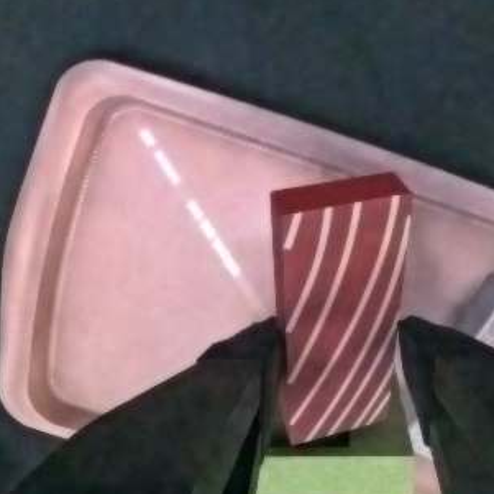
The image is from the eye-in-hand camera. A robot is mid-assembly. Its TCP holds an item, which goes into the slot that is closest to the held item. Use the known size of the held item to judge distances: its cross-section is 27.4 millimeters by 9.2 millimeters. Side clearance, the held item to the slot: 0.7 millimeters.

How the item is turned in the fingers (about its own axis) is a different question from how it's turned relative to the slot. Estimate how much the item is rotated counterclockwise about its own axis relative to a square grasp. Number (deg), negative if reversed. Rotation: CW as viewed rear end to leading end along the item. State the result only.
17
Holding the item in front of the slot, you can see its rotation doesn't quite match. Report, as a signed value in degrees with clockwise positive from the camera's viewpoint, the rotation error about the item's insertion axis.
-18 degrees
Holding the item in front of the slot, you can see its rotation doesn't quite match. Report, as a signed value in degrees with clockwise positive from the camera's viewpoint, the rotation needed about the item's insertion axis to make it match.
+18 degrees
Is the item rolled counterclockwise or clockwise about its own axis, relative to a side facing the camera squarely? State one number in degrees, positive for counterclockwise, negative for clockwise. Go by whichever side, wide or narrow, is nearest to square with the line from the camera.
21
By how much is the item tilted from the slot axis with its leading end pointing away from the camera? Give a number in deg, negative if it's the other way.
17
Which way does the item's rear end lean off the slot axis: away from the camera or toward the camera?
Toward
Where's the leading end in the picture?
(334, 419)
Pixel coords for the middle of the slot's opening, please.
(297, 434)
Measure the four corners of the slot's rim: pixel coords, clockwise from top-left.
(246, 422), (349, 421), (350, 447), (240, 447)
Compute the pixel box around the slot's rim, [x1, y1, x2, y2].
[240, 421, 350, 447]
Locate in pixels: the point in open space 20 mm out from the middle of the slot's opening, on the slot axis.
(295, 369)
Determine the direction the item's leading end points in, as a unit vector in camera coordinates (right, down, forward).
[-0.02, 0.82, 0.57]
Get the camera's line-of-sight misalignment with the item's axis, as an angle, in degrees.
36
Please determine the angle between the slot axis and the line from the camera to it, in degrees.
52
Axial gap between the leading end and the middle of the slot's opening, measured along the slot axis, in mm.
3.3 mm
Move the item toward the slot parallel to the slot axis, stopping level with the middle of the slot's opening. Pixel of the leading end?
(334, 429)
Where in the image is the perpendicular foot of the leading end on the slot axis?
(296, 424)
